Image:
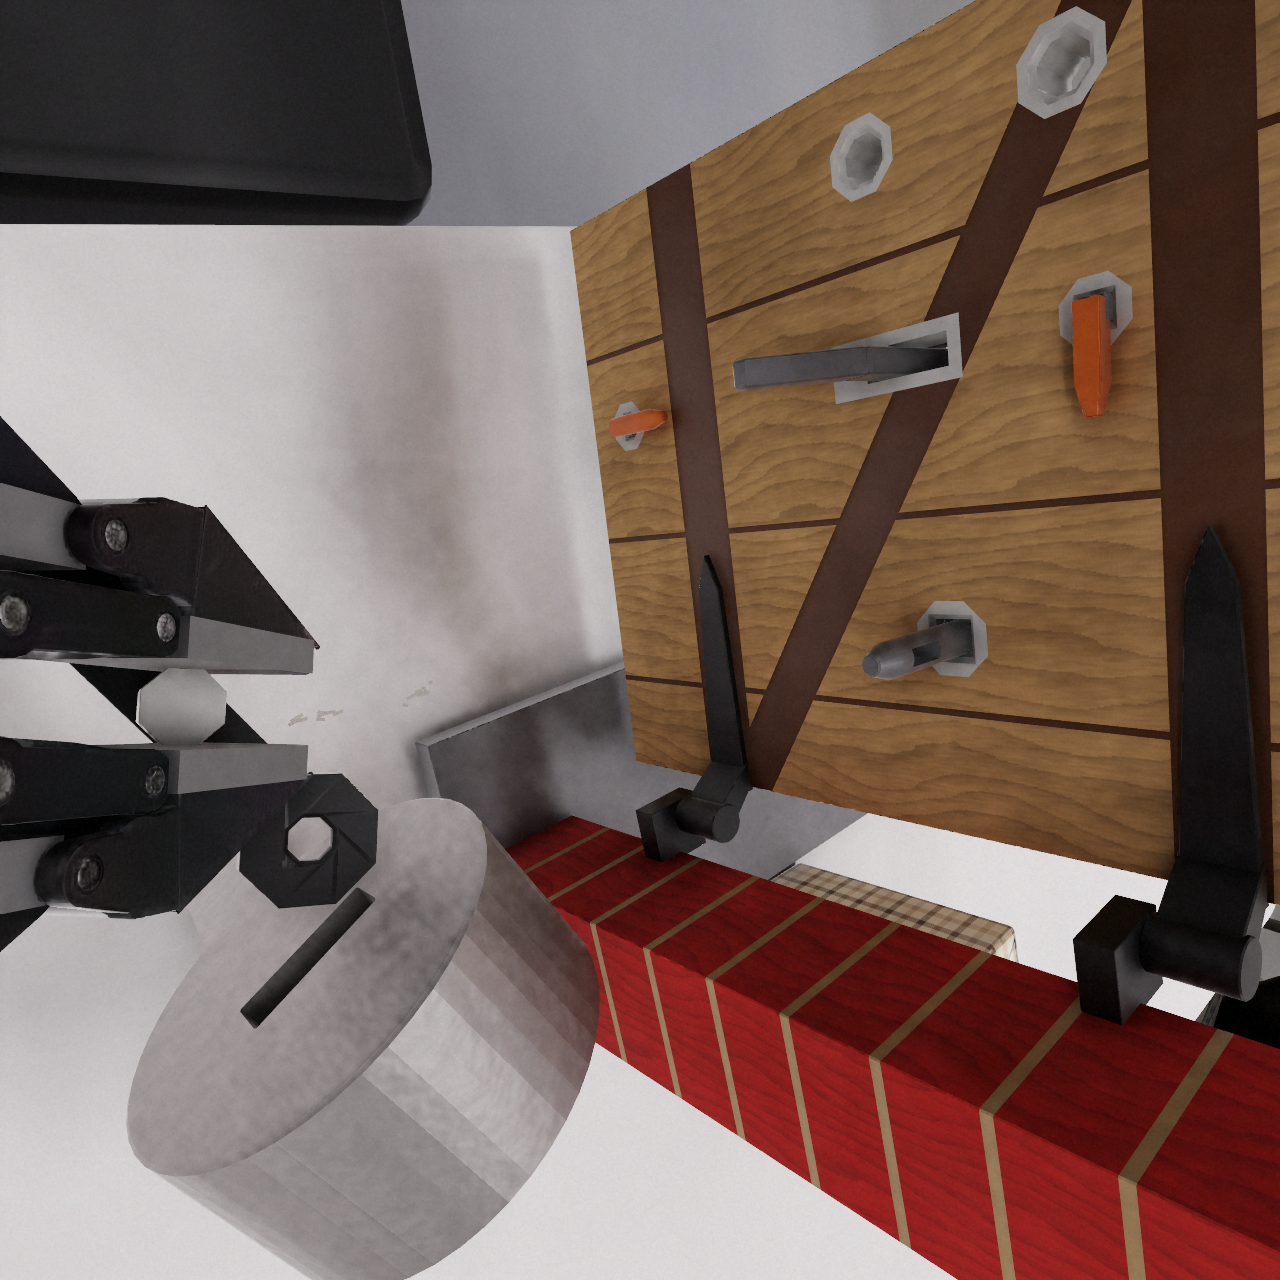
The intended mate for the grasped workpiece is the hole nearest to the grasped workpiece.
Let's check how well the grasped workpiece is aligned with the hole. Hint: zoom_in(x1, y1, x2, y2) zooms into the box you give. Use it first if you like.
zoom_in(100, 580, 640, 1120)
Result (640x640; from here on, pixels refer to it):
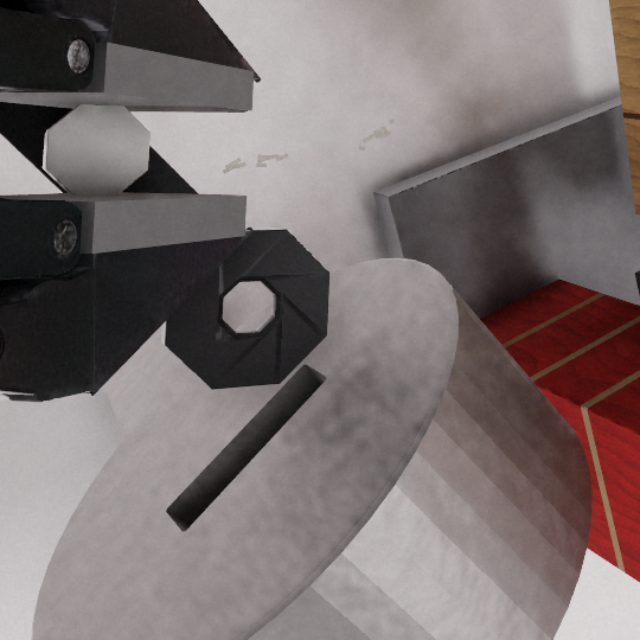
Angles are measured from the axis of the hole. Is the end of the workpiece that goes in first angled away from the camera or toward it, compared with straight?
toward
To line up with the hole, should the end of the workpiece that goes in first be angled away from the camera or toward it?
away
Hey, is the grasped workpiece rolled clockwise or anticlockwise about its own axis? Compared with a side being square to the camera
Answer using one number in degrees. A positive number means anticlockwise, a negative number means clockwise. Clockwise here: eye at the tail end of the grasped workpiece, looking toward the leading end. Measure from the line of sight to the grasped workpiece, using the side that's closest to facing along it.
3
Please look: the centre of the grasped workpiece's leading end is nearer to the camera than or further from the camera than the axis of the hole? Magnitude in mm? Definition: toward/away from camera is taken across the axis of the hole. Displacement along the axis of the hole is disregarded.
1.0 mm nearer
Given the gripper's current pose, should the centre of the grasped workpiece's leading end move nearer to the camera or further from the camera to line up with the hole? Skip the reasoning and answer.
Further
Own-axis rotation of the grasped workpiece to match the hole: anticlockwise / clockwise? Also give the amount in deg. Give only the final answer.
3 deg anticlockwise
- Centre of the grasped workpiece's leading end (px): (300, 357)
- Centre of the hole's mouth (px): (247, 443)
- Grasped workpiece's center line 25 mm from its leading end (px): (197, 256)
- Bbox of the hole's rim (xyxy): [165, 363, 327, 533]
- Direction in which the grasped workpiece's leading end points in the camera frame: [0.60, 0.75, 0.28]
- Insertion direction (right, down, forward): [0.49, 0.76, 0.43]
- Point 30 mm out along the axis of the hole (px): (123, 328)
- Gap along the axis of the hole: 4.8 mm
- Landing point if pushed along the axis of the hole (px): (318, 375)
